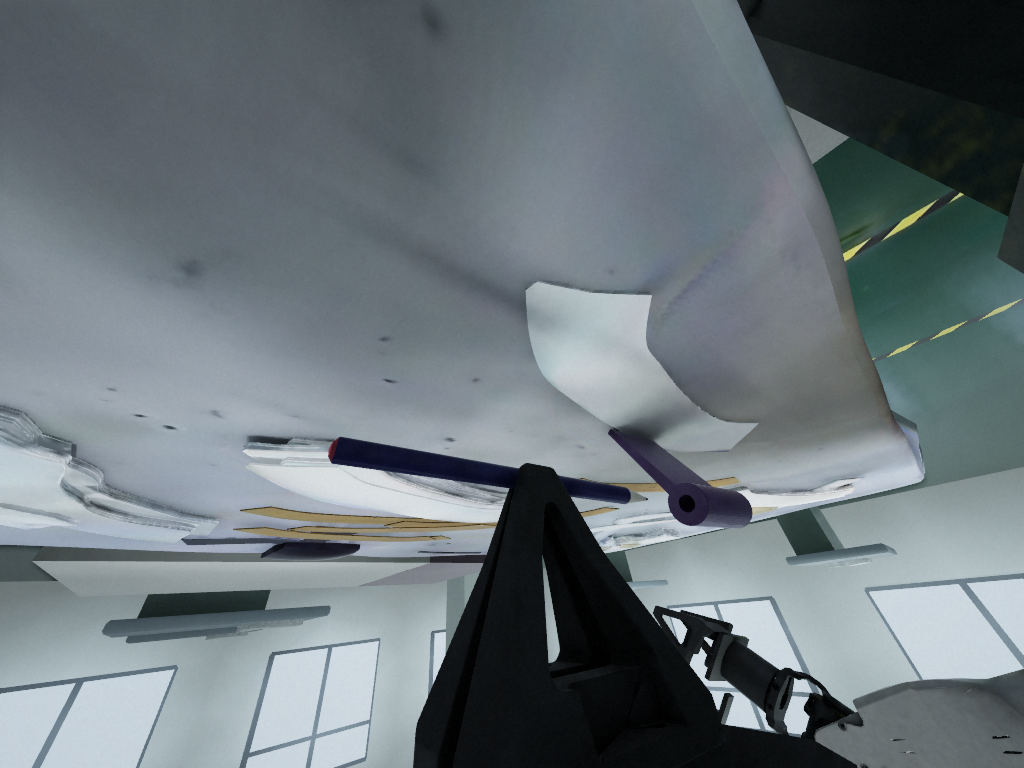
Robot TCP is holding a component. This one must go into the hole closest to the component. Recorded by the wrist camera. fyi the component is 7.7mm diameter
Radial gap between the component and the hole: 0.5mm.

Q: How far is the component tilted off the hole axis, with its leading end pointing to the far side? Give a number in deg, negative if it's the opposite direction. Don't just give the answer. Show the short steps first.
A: Leading end at (647, 499)
50 mm back along its center line: (572, 487)
If it were straight, that would be at (571, 490)
The difference has a component of 0.9 px to the near side
At about 1.65 px/mm, that's 0.9 / 1.65 = 0.5 mm
Its rear end leans asin(0.5 / 50) = 1° that way, so its leading end points to the far side
Answer: 1
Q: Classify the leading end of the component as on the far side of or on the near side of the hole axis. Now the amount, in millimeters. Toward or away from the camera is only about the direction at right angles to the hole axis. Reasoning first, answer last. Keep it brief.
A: Leading end at (647, 499), hole at (686, 503)
Gap along the axis ≈ 28.9 mm
Pushed straight in, it lands at (682, 503)
Its miss has a component of 4.2 px to the far side
Scale that way ≈ 1.85 px/mm
Offset = 4.2 / 1.85 = 2.3 mm
Answer: far side, 2.3 mm
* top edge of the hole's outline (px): (686, 494)
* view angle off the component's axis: 35°
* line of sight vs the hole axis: 31°
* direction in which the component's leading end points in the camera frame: [0.84, 0.27, 0.48]
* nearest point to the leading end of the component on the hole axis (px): (652, 499)
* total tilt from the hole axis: 2°
